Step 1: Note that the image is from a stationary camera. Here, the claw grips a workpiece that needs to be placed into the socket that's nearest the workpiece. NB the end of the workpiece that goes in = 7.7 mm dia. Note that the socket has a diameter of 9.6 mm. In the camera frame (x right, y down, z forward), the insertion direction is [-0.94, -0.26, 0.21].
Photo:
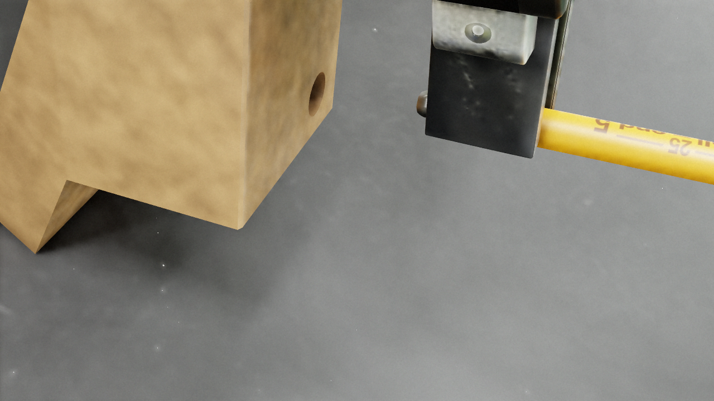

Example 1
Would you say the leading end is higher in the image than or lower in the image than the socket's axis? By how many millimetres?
3.5 mm higher

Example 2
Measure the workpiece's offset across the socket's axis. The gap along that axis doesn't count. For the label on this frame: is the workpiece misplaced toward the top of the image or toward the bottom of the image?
Top

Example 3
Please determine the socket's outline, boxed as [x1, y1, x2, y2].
[308, 72, 325, 116]

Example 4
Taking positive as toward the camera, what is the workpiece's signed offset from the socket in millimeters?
+1.7 mm

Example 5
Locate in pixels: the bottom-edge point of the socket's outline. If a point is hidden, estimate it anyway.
[311, 116]

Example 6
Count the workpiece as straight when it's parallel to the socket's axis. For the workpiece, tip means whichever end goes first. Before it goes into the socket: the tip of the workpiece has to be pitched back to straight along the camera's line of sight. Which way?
Toward the lens

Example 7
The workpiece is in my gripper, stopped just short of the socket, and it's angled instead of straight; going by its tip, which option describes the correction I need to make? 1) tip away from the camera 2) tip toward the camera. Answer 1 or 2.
2

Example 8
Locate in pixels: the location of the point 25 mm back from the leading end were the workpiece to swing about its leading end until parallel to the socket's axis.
[541, 133]

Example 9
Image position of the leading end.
[418, 102]

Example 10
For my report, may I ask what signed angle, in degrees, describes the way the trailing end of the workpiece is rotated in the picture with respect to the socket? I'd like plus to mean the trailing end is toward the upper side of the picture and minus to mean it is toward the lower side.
+2.4°

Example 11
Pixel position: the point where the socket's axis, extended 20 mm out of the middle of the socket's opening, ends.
[409, 118]

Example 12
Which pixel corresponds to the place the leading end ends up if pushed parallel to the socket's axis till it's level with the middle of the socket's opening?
[318, 77]

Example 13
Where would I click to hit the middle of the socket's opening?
[317, 94]

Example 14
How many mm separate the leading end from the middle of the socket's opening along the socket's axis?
21.4 mm

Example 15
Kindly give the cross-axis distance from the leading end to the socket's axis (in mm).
3.9
